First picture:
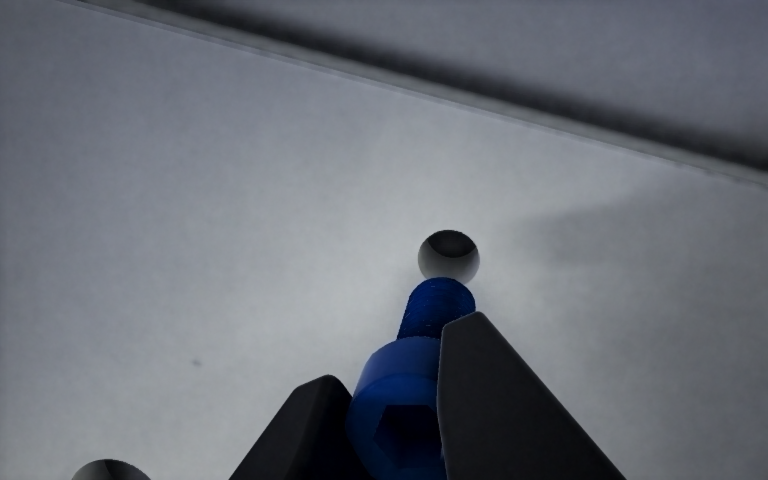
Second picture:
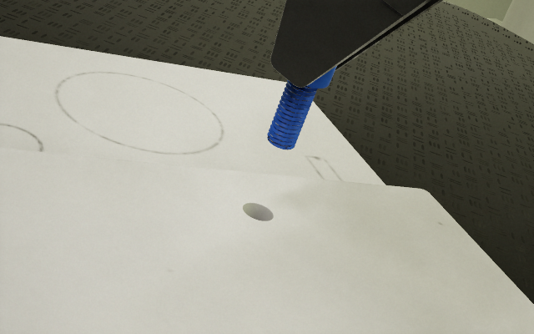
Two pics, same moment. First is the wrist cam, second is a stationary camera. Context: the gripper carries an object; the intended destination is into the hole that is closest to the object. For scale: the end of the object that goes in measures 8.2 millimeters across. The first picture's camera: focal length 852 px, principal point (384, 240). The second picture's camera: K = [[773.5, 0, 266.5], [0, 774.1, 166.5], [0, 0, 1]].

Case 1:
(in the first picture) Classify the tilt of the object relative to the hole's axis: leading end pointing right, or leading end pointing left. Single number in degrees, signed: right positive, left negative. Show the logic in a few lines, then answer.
Leading end at (442, 305)
20 mm back along its center line: (423, 390)
If it were straight, that would be at (430, 380)
The difference has a component of 5.6 px left
At about 9.93 px/mm, that's 5.6 / 9.93 = 0.6 mm
Its rear end leans asin(0.6 / 20) = 2° that way, so its leading end points right
Answer: +2
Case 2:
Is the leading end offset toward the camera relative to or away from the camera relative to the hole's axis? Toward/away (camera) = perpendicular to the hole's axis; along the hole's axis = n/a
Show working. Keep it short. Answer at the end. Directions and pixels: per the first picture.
The first picture: leading end at (442, 305), hole at (448, 259)
The second picture: leading end at (280, 141), hole at (258, 211)
Let g be the gap along the axis, d the offset away from the first picture's camera, and s the offset to the right in the first picture
s ≈ 0.1 mm
In the first picture it looks 5.7 mm out along the axis: 0.33 g + 0.94 d = 5.7
In the second picture it looks 20.0 mm out along the axis: 0.88 g - 0.38 d + 0.3 s = 20.0
Solving: g = 22.0 mm, d = -1.7 mm
Answer: Toward
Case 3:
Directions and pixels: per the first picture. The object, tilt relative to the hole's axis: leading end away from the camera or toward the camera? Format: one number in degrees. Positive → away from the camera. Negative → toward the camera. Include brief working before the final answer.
If it were straight, the object would be seen about 22° from end-on
It's seen about 26° from end-on
Its rear end leans 26 - 22 = 4° away from the camera, so its leading end points toward the camera
Answer: -4
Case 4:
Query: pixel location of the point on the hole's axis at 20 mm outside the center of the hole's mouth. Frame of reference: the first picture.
(440, 311)
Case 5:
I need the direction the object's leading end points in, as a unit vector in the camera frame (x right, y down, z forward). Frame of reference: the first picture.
[0.16, -0.36, 0.92]
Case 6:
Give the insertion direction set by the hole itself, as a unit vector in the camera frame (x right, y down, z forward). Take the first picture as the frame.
[0.12, -0.30, 0.94]
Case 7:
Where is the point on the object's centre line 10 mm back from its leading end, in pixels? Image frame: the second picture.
(292, 110)
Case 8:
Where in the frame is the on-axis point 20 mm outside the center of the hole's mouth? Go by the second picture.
(280, 150)
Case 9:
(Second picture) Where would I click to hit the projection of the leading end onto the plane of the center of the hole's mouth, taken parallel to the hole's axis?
(256, 208)
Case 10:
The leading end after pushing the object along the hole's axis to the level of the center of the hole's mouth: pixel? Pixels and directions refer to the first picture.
(451, 249)
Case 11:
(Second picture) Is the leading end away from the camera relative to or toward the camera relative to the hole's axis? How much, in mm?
Away, 1.4 mm
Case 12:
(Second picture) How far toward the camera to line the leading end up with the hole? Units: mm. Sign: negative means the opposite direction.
+1.4
